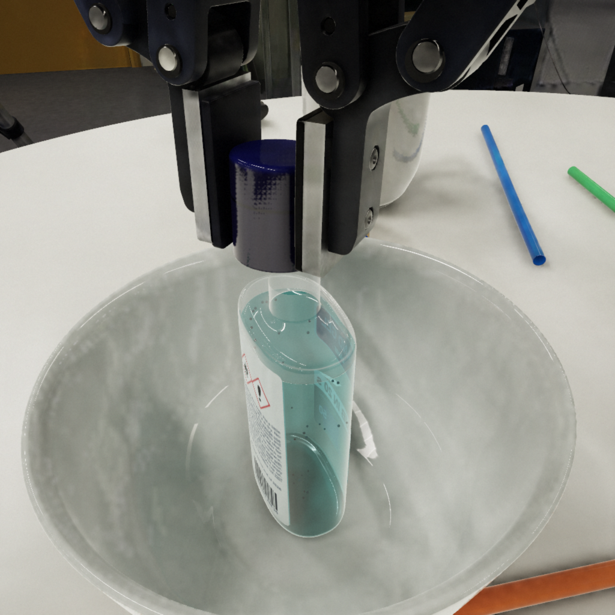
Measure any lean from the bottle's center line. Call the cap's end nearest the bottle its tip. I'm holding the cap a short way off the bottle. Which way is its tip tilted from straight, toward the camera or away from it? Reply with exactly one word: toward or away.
toward
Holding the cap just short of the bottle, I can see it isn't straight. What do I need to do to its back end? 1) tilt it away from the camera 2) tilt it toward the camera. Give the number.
2
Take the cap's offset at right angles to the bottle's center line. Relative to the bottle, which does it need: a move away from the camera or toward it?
away
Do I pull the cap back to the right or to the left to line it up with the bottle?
right
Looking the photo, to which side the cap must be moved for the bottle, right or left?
Right
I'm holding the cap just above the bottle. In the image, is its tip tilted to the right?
No
